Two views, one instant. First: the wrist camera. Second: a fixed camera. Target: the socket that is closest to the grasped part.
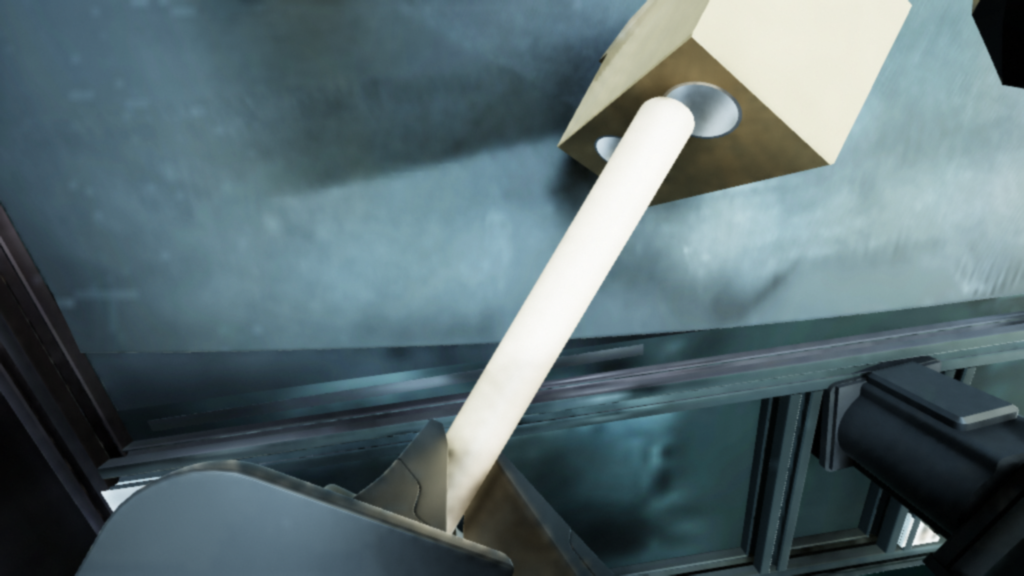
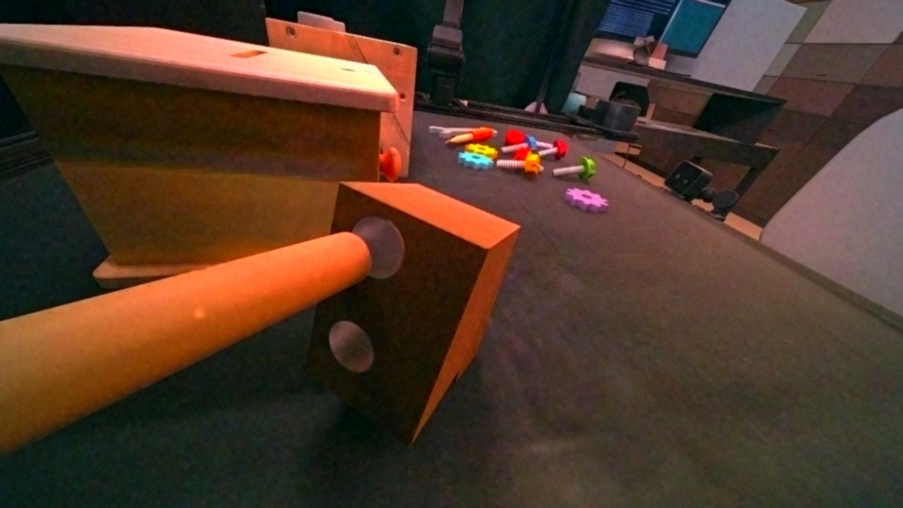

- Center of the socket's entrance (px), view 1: (698,112)
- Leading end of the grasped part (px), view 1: (669,112)
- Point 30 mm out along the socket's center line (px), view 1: (644,216)
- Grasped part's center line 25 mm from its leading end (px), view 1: (621,196)
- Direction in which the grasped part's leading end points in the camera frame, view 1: [0.50, -0.87, -0.02]
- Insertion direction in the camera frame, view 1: [0.47, -0.88, 0.05]
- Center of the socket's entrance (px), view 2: (375,248)
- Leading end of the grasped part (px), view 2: (354,255)
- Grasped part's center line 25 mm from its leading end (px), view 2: (271,287)
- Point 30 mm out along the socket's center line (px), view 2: (275,277)
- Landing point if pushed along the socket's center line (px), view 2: (358,254)
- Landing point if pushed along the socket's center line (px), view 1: (672,107)

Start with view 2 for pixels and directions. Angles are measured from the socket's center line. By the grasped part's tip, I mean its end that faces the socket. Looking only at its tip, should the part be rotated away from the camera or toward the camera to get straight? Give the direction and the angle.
Away from the camera, 3°

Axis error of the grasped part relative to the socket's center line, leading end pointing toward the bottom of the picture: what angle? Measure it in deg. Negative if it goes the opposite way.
-3

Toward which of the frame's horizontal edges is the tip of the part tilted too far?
Toward the top edge

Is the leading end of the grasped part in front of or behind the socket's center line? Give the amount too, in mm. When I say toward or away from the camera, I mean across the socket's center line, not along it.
Behind, 6.6 mm

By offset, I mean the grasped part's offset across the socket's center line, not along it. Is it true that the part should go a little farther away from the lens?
No

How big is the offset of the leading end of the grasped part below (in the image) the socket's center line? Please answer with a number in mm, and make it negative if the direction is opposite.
0.3

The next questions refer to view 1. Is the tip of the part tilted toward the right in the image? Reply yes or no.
yes

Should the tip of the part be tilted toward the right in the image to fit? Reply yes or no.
no
